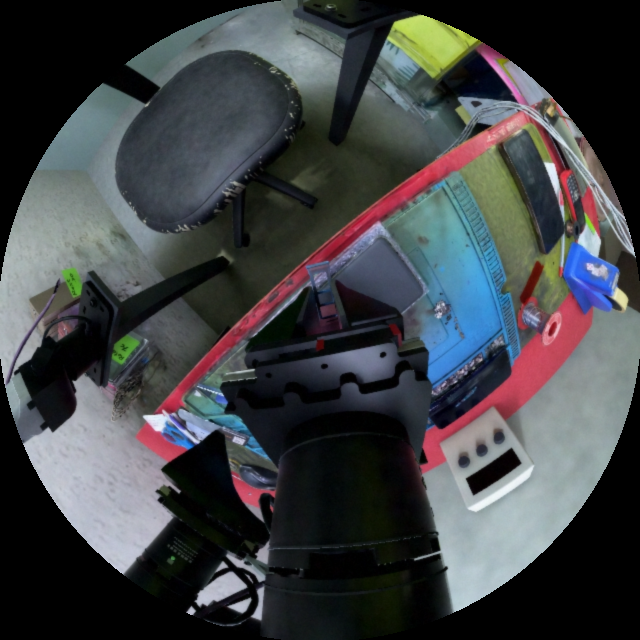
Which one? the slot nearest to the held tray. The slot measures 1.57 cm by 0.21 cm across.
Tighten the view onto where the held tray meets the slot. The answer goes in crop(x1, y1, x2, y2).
crop(290, 260, 390, 360)
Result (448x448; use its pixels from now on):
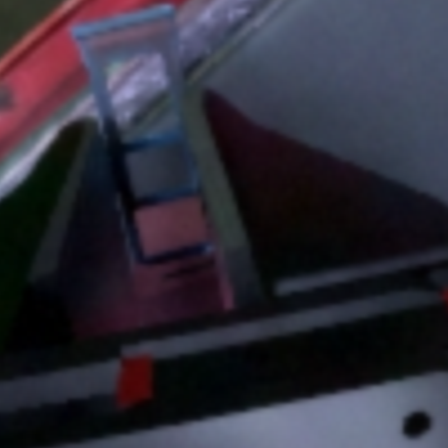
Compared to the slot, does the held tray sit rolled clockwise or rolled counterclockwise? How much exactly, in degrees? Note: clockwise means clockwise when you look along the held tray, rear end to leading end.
0 degrees
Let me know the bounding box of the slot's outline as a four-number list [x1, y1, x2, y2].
[167, 246, 258, 279]
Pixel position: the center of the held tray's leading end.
(178, 259)
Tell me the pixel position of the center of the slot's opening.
(212, 262)
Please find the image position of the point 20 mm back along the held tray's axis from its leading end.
(152, 147)
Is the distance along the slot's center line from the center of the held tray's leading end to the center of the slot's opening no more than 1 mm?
yes
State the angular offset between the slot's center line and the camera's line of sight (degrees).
66
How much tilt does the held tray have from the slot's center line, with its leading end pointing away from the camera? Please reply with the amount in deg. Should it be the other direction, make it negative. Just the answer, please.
-3
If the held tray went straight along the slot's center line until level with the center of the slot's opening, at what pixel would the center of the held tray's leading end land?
(180, 263)
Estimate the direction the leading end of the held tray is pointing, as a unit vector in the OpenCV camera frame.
[0.23, 0.91, 0.35]
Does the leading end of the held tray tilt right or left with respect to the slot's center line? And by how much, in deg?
6 degrees left
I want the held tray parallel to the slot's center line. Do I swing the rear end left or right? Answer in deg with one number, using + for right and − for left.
-6
